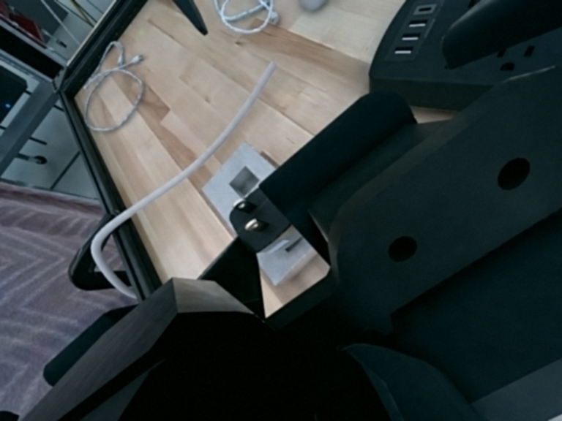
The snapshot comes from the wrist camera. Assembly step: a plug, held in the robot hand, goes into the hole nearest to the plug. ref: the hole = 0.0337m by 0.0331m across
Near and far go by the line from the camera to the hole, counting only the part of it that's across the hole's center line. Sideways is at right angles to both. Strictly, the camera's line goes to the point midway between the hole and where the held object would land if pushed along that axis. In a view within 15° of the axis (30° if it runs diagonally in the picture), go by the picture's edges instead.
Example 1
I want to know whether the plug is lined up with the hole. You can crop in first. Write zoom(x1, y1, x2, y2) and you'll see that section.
zoom(220, 140, 350, 270)
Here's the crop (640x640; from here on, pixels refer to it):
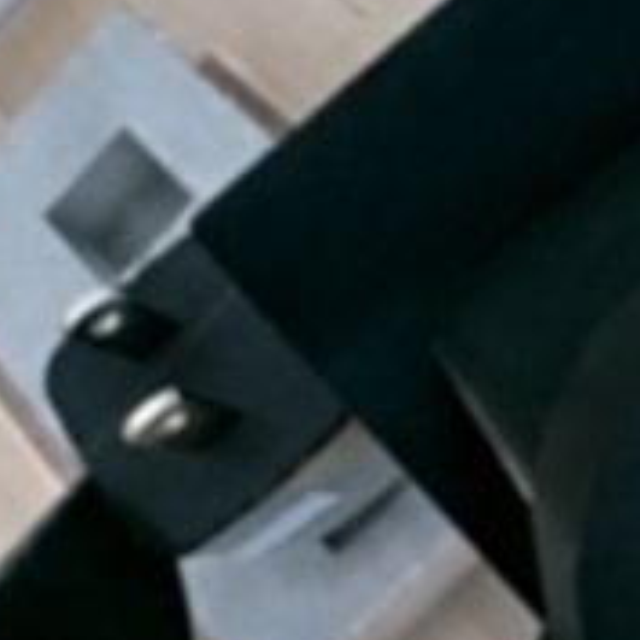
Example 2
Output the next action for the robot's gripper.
Swing the plug's tail end 2 deg up in the image and 3 deg away from the camera, pivoting on its leading end. Twist it 8 deg counterclockwise, as seen from its tail end. Move the plug 2 mm away from the camera. Then guide it straight in.
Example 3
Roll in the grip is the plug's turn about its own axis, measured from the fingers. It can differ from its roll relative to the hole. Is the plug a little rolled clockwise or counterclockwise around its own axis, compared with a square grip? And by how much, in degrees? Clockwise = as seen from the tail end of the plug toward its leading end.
0 deg
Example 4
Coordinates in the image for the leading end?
[303, 422]
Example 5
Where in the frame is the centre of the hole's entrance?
[322, 427]
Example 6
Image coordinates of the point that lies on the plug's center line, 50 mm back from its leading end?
[134, 368]
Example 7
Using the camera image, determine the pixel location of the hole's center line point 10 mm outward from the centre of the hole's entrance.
[299, 417]
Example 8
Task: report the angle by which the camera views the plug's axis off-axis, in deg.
20 deg
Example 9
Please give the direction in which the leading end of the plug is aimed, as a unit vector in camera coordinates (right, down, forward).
[0.33, 0.18, 0.93]
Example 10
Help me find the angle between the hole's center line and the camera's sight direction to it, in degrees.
22 deg
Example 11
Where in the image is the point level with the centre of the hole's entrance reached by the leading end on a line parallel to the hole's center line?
[332, 435]
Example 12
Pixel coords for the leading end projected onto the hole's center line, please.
[292, 413]
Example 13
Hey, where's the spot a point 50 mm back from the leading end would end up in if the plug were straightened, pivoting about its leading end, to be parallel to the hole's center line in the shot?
[123, 343]
